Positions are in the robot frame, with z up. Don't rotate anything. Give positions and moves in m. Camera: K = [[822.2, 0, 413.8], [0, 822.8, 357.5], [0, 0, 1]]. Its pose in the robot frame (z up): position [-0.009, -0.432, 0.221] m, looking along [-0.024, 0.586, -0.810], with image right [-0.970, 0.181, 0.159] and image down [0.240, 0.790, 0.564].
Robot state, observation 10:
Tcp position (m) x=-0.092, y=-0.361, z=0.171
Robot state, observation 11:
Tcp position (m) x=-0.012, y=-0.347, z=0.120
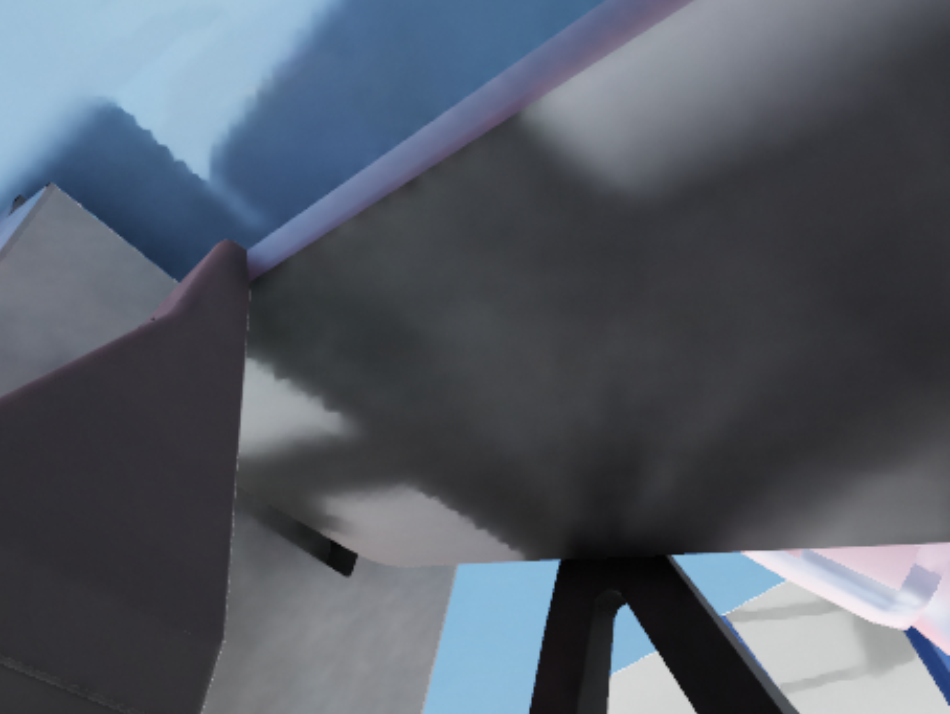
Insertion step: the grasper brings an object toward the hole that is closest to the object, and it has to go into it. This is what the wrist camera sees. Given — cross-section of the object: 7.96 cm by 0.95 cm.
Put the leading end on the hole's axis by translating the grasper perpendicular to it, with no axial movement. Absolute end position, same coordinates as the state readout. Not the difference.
x=-0.012, y=-0.347, z=0.120

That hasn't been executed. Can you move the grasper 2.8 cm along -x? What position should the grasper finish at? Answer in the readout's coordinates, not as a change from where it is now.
x=-0.040, y=-0.347, z=0.120

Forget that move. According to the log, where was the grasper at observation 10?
x=-0.092, y=-0.361, z=0.171

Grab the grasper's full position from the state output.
x=-0.012, y=-0.347, z=0.120
